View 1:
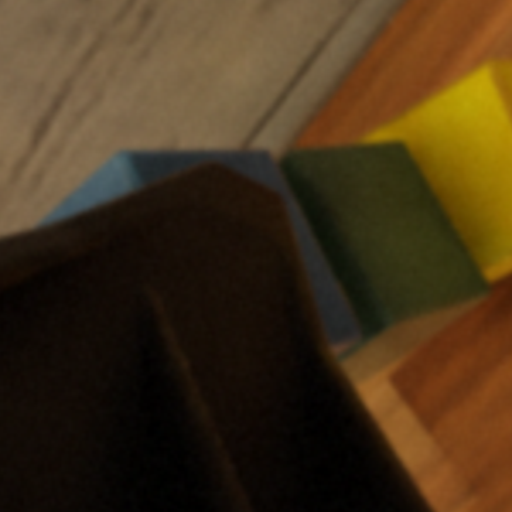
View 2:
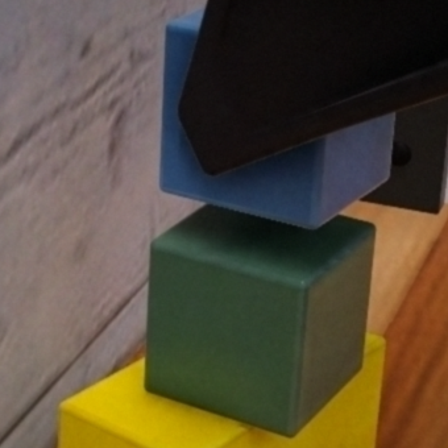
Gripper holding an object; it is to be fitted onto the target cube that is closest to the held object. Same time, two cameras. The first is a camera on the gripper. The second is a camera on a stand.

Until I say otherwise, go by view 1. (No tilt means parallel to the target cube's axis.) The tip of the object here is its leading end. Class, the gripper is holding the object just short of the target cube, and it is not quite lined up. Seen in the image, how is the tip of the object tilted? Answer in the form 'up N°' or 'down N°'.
down 2°
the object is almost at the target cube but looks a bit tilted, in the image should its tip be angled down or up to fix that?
its tip should be angled up.
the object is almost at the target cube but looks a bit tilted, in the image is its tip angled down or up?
its tip is angled down.
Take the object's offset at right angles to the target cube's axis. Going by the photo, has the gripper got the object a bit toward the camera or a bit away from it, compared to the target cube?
A bit toward the camera, 1.6 mm.
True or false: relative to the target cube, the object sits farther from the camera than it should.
False
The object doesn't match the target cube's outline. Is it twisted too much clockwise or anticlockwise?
clockwise
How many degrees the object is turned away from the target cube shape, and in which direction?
2° clockwise
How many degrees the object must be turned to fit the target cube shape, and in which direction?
2° counterclockwise
